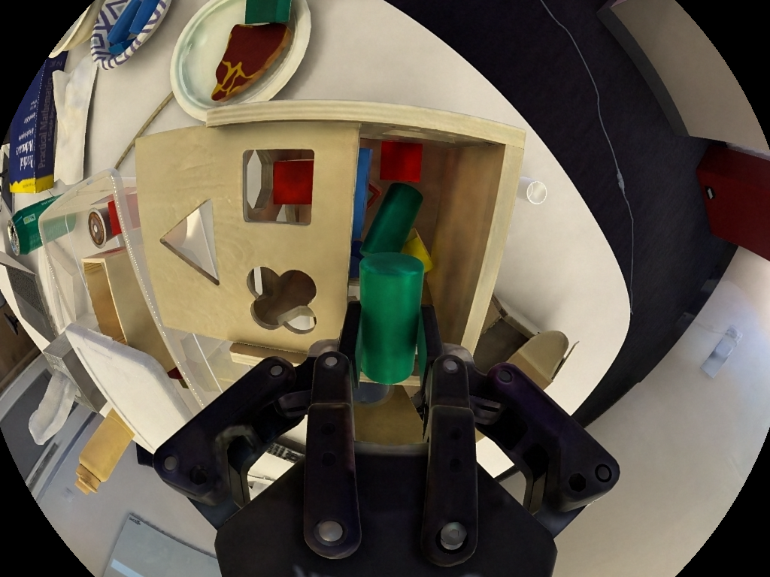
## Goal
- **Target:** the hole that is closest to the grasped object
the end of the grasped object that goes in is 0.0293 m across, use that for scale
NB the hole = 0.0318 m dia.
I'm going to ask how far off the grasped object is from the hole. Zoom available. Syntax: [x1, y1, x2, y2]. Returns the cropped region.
[200, 180, 530, 510]
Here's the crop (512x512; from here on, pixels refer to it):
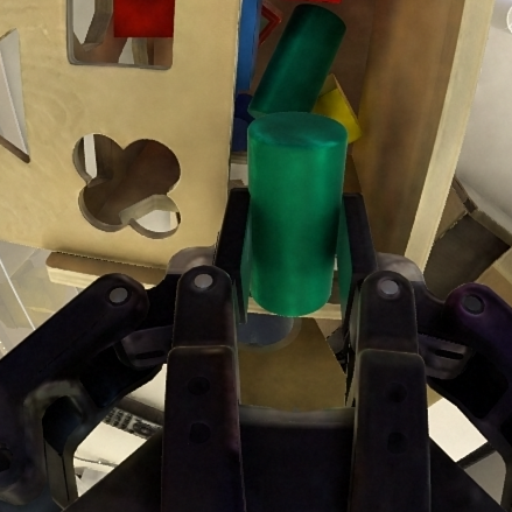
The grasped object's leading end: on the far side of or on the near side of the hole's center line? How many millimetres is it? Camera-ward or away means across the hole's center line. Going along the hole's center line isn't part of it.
Near side, 15.7 mm
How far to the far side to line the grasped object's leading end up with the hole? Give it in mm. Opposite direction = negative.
15.7
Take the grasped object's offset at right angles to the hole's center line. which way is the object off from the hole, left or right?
right
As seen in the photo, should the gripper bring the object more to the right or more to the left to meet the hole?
It should bring it more to the left.
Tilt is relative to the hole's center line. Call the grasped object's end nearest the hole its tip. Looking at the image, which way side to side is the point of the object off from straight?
Right
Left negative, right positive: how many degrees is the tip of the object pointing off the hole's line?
4.6°
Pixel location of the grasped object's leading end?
(290, 288)
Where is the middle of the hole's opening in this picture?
(256, 317)
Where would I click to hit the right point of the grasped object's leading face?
(332, 290)
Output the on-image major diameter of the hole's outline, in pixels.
73 px
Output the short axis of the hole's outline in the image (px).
53 px
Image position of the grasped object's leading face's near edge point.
(288, 318)
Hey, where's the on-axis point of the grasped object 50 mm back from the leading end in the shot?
(295, 159)
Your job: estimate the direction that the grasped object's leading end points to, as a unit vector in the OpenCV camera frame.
[-0.03, 0.90, 0.44]
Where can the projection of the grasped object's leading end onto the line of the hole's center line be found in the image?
(262, 257)
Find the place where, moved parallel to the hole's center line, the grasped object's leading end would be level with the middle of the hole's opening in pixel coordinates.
(281, 348)
